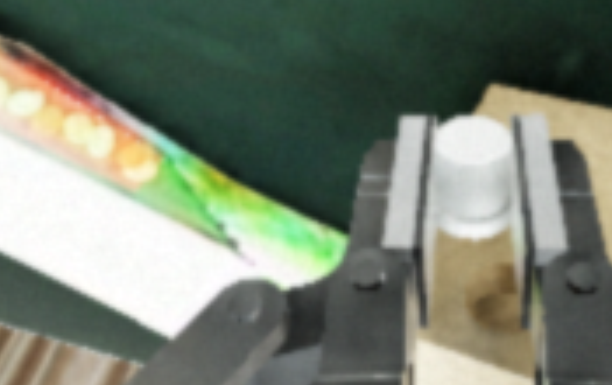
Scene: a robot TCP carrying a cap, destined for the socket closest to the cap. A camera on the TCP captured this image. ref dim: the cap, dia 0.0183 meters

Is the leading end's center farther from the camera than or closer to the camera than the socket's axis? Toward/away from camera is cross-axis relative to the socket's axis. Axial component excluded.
farther
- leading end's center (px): (471, 207)
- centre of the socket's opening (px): (507, 296)
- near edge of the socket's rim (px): (506, 334)
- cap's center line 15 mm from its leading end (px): (472, 153)
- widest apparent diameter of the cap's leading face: 88 px
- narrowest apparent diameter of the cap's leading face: 62 px
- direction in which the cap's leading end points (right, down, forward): [0.05, 0.79, 0.62]
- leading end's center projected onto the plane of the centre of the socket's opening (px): (470, 286)
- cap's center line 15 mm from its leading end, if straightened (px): (472, 154)
